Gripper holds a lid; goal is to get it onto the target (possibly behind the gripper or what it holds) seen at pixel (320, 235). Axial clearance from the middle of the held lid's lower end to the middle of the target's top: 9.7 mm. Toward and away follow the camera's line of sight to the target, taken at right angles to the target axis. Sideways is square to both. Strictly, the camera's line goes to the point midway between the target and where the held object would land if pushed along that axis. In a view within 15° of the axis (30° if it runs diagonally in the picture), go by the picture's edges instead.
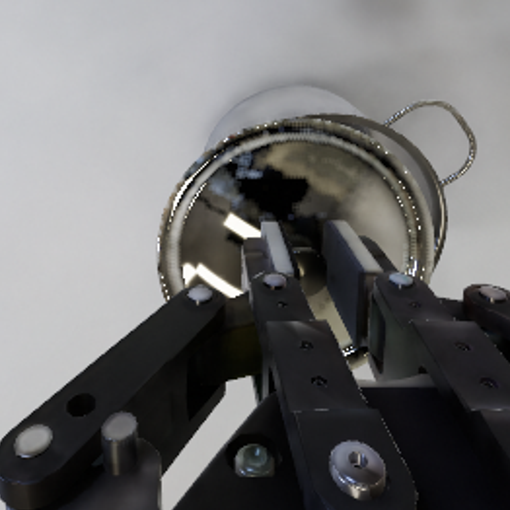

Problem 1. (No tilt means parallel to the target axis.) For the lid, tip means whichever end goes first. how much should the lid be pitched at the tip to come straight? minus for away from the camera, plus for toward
+7.9°
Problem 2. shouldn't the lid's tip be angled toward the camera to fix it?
yes
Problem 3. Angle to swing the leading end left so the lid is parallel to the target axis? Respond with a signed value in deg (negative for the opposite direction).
-3.9
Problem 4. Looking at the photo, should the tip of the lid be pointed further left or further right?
It should be pointed further right.
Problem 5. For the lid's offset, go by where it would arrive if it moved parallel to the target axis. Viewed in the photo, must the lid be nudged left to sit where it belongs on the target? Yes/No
No
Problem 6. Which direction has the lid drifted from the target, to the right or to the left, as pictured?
It has drifted to the left.
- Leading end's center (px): [292, 253]
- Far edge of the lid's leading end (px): [336, 354]
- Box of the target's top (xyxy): [195, 114, 447, 340]
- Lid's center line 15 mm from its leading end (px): [301, 270]
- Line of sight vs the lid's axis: 23.7°
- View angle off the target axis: 30.7°
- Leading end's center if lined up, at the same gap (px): [326, 248]
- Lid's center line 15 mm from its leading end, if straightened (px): [301, 276]
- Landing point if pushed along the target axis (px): [288, 240]
